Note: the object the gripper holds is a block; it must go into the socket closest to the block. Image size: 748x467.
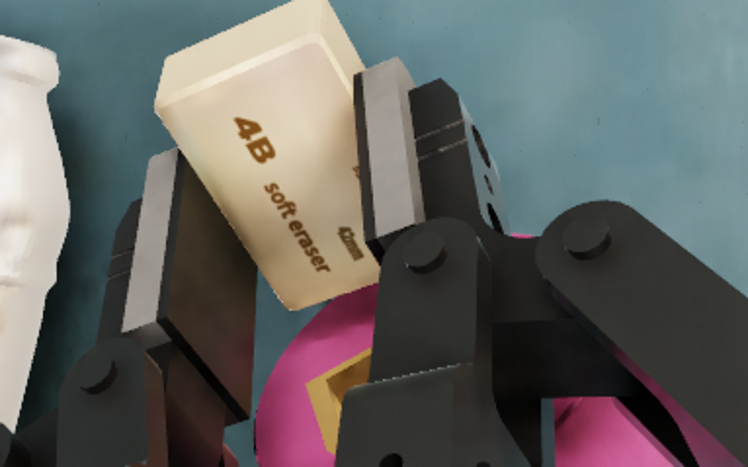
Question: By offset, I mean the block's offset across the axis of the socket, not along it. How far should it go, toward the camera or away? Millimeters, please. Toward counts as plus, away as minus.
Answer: +20.0 mm
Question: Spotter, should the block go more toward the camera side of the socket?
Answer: Yes
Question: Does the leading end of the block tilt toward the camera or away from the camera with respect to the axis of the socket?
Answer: away
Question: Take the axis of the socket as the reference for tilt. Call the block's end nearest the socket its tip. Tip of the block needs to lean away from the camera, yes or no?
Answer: No
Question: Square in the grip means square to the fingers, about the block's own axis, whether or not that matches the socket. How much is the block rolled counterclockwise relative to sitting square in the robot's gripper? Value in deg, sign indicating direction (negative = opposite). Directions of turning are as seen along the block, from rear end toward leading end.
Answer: 0
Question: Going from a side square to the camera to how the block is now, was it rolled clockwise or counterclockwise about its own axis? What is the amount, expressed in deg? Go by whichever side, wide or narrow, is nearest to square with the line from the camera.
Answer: clockwise, 20°
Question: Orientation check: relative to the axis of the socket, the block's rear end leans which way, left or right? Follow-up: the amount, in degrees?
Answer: left, 2°
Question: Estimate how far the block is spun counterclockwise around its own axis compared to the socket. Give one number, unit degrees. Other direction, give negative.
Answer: -16
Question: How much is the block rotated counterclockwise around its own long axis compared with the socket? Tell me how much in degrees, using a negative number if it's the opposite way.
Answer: -16
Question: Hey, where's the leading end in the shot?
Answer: (368, 264)
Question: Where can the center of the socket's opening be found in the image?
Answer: (423, 359)
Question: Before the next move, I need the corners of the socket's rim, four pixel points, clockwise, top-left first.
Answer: (325, 379), (494, 284), (528, 337), (346, 439)
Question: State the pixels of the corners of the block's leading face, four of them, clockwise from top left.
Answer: (294, 266), (443, 209), (448, 261), (291, 320)
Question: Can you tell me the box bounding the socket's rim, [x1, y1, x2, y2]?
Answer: [325, 284, 528, 439]
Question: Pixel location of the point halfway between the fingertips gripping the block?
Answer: (303, 179)
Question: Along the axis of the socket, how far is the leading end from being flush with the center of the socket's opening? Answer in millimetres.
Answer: 6.2 mm
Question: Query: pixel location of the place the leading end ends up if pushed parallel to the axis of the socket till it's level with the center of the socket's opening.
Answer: (385, 293)
